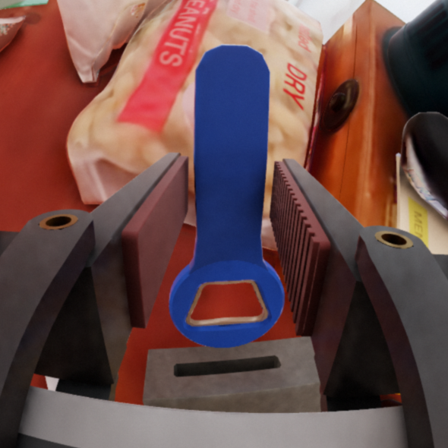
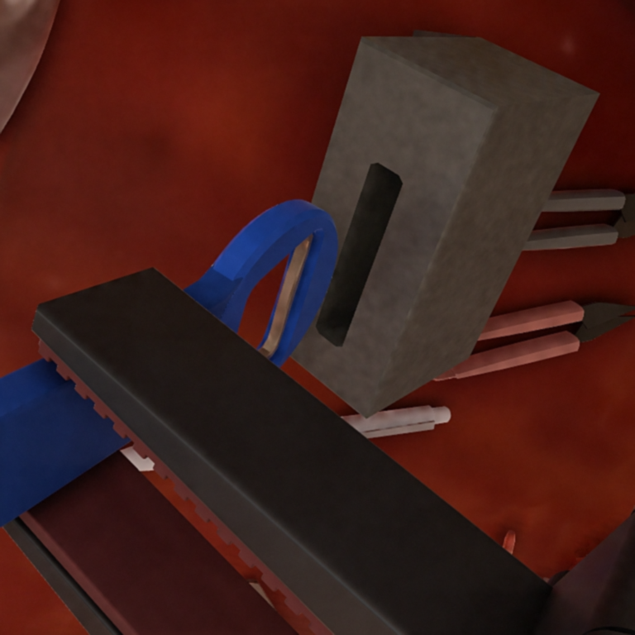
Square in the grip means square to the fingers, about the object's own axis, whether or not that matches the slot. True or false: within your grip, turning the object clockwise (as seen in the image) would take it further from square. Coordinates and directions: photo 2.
False

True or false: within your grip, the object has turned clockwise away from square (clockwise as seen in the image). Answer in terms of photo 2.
False

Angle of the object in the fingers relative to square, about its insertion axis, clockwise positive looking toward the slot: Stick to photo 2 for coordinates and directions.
-8°

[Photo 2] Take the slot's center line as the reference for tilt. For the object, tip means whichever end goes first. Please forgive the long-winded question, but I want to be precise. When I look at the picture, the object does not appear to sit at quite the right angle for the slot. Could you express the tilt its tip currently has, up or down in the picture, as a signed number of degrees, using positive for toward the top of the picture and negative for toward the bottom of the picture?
+6°

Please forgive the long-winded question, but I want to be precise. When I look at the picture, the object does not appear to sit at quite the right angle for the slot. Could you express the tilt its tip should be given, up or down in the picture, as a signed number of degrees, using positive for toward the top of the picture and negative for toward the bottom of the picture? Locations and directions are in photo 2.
-6°

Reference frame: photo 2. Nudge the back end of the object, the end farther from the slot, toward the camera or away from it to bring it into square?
Away from it

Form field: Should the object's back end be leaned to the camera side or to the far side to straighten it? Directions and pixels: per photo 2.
The back end should be leaned 7° to the far side.
